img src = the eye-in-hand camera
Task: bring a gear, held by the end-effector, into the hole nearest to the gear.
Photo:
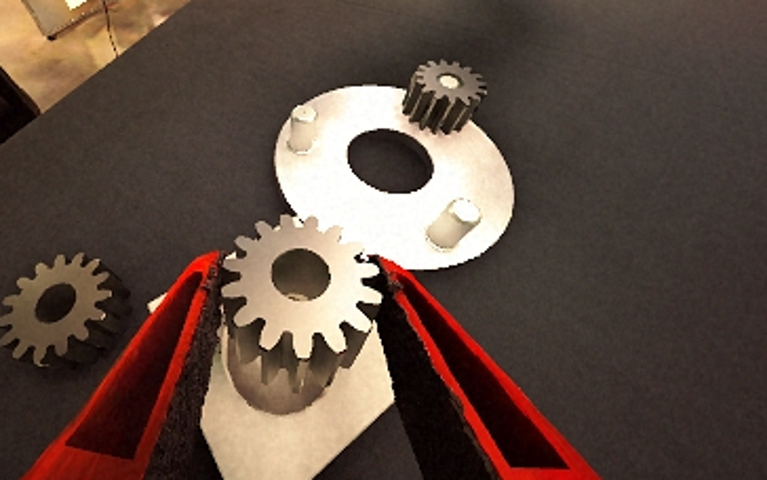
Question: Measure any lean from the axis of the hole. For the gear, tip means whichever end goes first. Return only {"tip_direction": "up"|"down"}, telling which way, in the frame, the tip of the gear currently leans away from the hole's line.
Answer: {"tip_direction": "down"}
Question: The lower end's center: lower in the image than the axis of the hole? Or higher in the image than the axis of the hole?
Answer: higher
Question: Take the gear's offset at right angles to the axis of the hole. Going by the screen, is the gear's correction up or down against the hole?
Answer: The correction is down on the screen.
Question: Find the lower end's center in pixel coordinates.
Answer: [294, 316]
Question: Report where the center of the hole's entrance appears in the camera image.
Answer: [280, 343]
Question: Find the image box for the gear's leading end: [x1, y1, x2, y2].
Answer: [227, 259, 361, 392]
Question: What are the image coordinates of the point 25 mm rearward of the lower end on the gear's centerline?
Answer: [300, 273]
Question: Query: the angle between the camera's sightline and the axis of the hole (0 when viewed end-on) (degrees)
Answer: 9 degrees
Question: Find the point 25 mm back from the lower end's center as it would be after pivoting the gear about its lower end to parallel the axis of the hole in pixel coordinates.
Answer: [300, 292]
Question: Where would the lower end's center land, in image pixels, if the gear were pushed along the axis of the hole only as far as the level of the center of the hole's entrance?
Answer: [290, 334]
